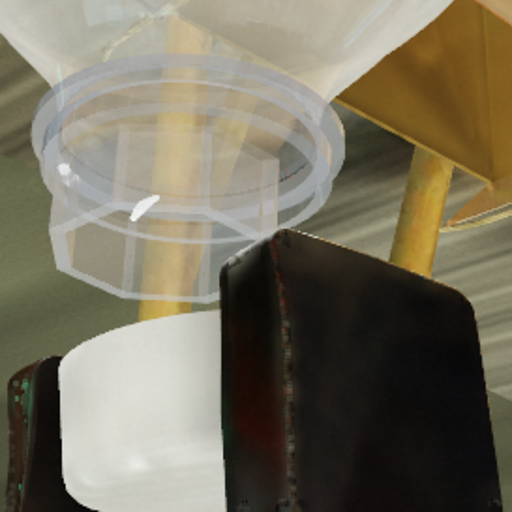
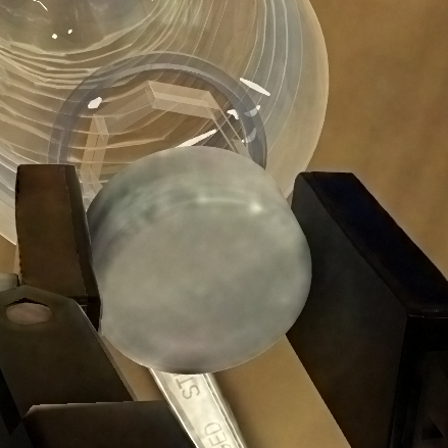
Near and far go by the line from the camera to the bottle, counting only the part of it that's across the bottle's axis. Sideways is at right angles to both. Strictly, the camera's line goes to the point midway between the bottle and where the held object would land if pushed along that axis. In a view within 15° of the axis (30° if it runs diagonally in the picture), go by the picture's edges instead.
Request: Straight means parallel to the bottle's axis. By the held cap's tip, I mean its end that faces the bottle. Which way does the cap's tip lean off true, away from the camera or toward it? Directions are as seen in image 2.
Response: Toward

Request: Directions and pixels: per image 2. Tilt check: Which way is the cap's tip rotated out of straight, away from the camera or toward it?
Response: The tip is rotated 11° toward the camera.

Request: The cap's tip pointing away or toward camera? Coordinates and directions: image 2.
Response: toward

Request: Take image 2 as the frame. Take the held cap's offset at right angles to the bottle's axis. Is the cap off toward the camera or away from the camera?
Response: away from the camera

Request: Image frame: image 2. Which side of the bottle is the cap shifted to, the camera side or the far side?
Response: The far side, 4.7 mm.
